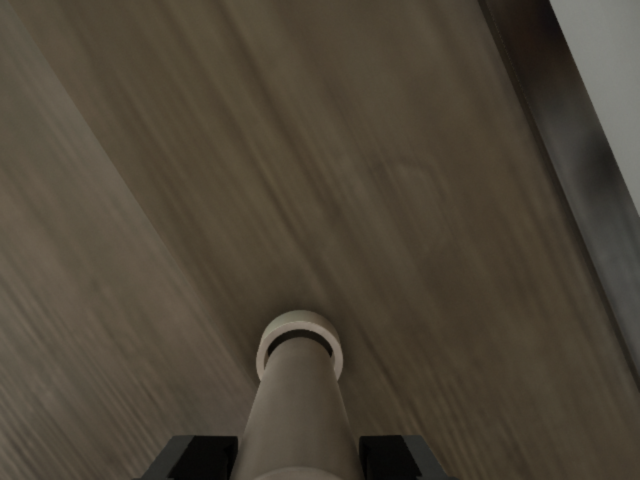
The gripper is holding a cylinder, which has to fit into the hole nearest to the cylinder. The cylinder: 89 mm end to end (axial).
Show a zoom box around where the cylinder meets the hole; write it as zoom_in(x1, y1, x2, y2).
zoom_in(140, 200, 420, 480)
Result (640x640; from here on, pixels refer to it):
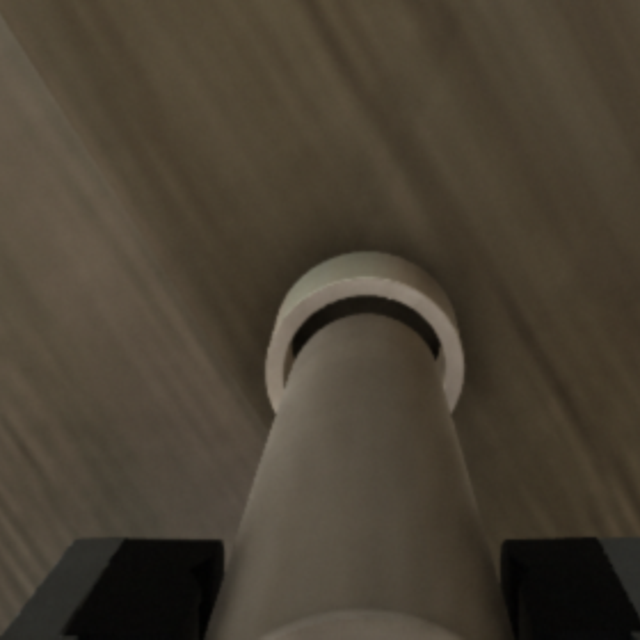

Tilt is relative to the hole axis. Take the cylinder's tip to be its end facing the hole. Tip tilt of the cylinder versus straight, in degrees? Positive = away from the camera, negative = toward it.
+11°

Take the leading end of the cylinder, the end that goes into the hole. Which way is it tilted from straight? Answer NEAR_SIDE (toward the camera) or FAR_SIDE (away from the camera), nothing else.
FAR_SIDE

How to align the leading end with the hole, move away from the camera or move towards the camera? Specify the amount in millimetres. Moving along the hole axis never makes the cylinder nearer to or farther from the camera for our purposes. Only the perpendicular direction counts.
0 mm

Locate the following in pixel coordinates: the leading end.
(364, 390)

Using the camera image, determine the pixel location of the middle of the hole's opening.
(364, 372)

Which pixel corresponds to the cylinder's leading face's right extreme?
(441, 391)

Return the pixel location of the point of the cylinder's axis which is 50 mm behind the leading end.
(359, 535)

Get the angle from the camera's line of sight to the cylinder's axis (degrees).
20°

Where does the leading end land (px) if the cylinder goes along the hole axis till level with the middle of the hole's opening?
(365, 370)
